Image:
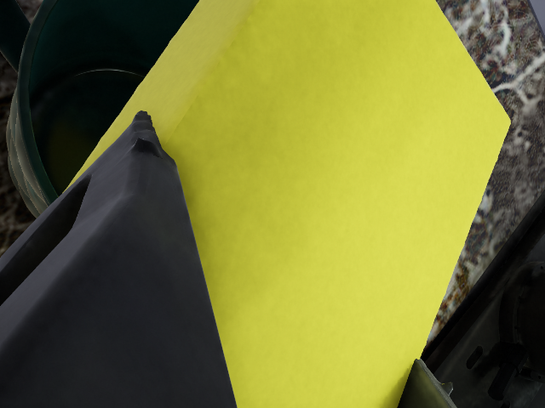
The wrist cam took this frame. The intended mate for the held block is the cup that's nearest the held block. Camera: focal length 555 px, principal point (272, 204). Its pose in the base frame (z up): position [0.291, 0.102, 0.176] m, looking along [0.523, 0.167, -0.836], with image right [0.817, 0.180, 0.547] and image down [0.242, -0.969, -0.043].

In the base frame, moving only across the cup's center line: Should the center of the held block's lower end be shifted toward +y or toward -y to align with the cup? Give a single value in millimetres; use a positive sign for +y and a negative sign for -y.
+19.4
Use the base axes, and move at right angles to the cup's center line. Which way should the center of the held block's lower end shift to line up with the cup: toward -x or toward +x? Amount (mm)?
5.2 mm -x
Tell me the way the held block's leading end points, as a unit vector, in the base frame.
[-0.12, 0.03, -0.99]
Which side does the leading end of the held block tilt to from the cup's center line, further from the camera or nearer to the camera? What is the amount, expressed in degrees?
5 degrees nearer
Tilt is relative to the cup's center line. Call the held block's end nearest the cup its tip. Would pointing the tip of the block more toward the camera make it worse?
Yes
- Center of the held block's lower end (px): (265, 187)
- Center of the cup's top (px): (213, 112)
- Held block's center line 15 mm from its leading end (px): (314, 186)
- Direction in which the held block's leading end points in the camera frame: [-0.64, -0.02, 0.77]
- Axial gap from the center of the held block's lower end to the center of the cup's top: 22.8 mm
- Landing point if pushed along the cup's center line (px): (215, 193)
